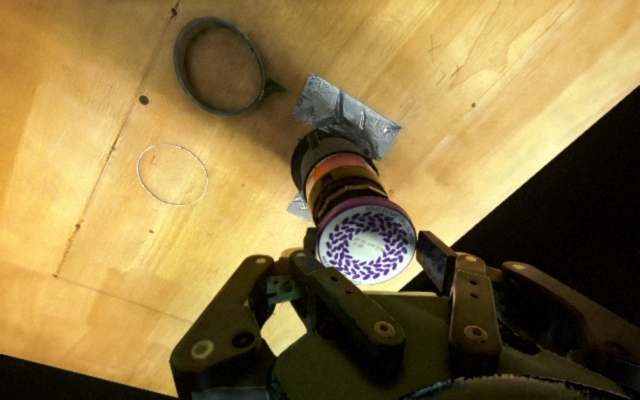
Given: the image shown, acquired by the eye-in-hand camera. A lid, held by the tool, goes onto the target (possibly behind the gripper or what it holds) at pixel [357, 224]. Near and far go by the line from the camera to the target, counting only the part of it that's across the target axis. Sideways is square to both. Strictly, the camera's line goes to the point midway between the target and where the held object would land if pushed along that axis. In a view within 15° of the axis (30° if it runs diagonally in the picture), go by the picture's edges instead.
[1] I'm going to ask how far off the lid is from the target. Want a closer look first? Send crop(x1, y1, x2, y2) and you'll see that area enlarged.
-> crop(280, 150, 430, 300)
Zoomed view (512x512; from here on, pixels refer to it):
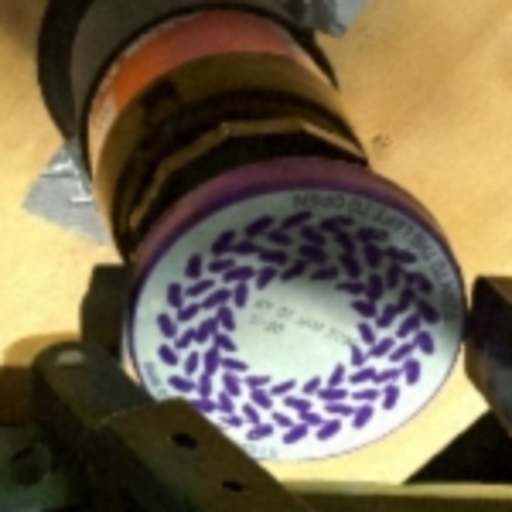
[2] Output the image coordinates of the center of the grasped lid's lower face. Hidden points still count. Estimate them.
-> (289, 308)
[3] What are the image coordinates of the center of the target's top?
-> (264, 253)
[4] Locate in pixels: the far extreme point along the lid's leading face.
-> (339, 426)
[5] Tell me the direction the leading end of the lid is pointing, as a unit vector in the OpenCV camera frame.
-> [0.01, -0.41, 0.91]
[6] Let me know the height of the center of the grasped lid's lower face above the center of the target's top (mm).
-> 20.0 mm
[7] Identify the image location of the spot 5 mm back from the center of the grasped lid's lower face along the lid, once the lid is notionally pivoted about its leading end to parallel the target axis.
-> (295, 323)
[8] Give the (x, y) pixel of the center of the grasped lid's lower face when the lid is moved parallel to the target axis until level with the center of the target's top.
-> (265, 255)
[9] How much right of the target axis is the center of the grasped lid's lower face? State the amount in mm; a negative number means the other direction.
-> 0.1
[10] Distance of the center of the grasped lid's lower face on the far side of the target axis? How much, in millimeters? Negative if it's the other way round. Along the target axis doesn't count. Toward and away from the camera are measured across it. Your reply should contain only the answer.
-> 0.6
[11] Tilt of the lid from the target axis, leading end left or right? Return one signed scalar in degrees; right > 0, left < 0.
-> 5
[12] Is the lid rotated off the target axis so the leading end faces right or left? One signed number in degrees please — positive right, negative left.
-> 5
